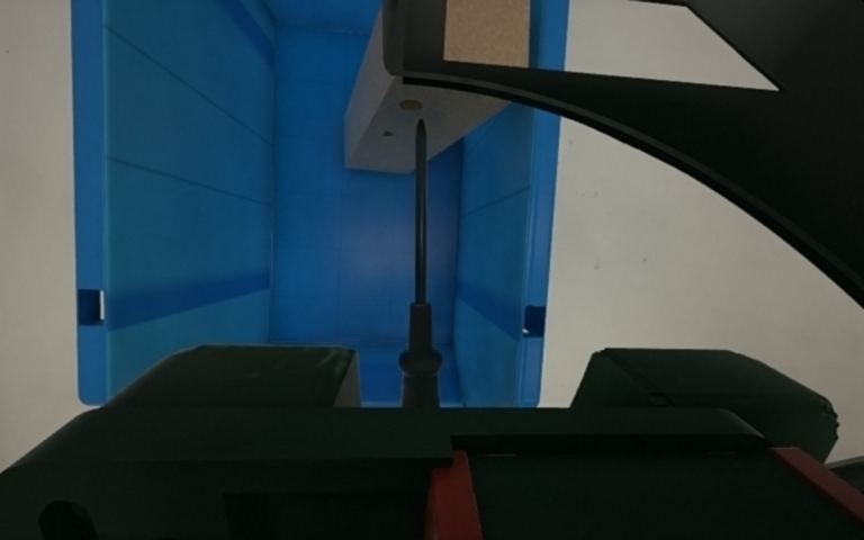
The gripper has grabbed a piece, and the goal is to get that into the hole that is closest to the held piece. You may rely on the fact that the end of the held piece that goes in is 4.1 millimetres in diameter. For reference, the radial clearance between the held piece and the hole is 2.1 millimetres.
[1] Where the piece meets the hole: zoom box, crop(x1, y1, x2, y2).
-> crop(360, 80, 500, 220)
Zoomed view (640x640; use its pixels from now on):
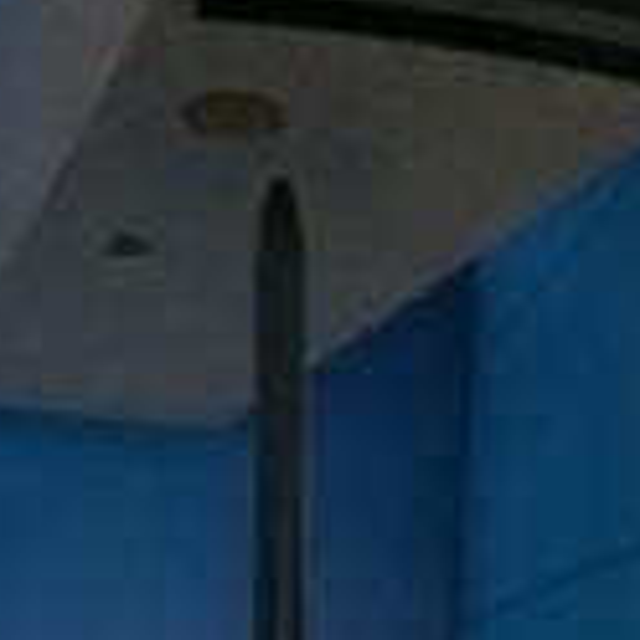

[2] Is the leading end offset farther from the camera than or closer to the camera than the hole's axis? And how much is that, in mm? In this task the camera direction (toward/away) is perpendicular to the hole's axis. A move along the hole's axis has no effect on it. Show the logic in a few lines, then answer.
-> Leading end at (280, 179), hole at (233, 115)
Gap along the axis ≈ 3.9 mm
Pushed straight in, it lands at (280, 126)
Its miss has a component of 8.8 px farther from the camera
Scale that way ≈ 5.86 px/mm
Offset = 8.8 / 5.86 = 1.5 mm
So: 1.5 mm farther

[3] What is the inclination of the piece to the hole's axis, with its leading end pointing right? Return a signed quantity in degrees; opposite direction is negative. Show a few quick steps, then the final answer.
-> Leading end at (280, 179)
30 mm back along its center line: (279, 579)
If it were straight, that would be at (277, 578)
The difference has a component of 2.3 px right
At about 13.03 px/mm, that's 2.3 / 13.03 = 0.2 mm
Its back end leans asin(0.2 / 30) = 0° that way
So: 0

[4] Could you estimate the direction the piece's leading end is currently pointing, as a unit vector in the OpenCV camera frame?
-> [0.00, -1.00, -0.08]

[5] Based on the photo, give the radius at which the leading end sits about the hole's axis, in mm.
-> 3.8
